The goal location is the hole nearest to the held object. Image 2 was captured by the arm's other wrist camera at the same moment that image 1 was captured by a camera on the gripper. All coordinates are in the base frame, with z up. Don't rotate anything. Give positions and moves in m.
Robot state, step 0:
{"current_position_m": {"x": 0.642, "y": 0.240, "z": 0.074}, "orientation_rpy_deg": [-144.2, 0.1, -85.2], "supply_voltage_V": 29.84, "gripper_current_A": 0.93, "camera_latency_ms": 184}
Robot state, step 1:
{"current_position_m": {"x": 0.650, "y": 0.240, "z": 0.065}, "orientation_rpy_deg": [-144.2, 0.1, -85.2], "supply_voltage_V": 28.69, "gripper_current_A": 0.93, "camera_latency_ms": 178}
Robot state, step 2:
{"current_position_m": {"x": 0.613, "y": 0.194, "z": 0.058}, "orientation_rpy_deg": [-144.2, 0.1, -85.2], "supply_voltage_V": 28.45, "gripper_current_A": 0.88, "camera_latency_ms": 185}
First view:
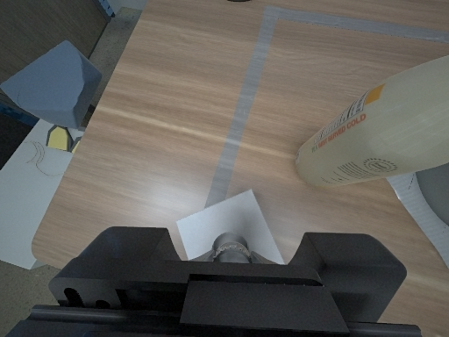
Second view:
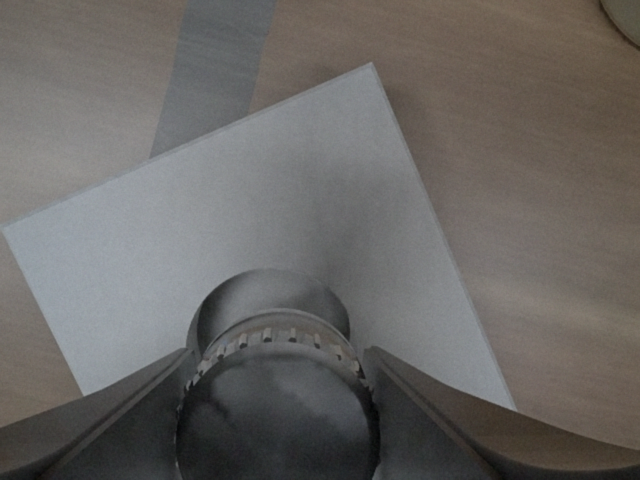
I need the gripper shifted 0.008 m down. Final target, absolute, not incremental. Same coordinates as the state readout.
{"x": 0.613, "y": 0.194, "z": 0.050}

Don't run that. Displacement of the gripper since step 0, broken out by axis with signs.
{"x": -0.029, "y": -0.046, "z": -0.016}
